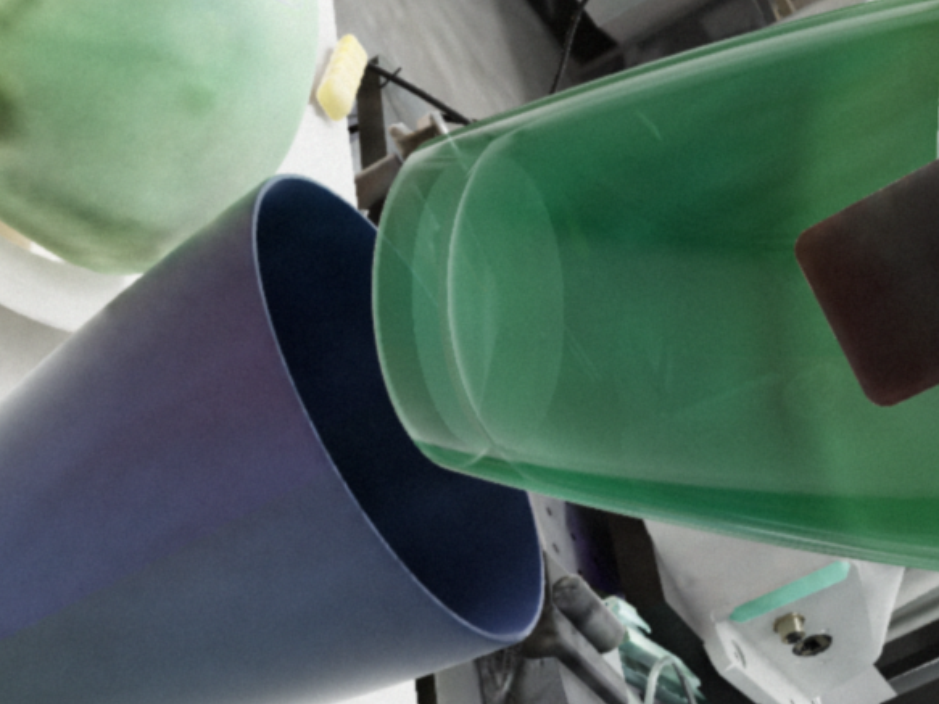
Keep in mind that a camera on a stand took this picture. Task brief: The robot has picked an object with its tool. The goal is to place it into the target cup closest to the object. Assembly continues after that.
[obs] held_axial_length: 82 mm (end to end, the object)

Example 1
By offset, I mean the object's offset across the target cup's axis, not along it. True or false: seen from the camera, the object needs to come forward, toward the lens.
True
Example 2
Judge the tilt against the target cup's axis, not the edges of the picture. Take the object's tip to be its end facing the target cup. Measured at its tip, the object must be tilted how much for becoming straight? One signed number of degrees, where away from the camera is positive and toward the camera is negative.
-12°
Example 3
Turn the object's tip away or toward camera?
toward
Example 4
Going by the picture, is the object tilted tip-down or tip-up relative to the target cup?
tip-up
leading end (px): x=451, y=303
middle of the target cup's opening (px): x=405, y=402
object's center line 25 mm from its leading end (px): x=603, y=296
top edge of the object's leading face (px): x=428, y=137
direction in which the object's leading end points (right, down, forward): [-0.92, 0.04, 0.39]
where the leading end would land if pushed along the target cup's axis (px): x=388, y=337
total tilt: 26°
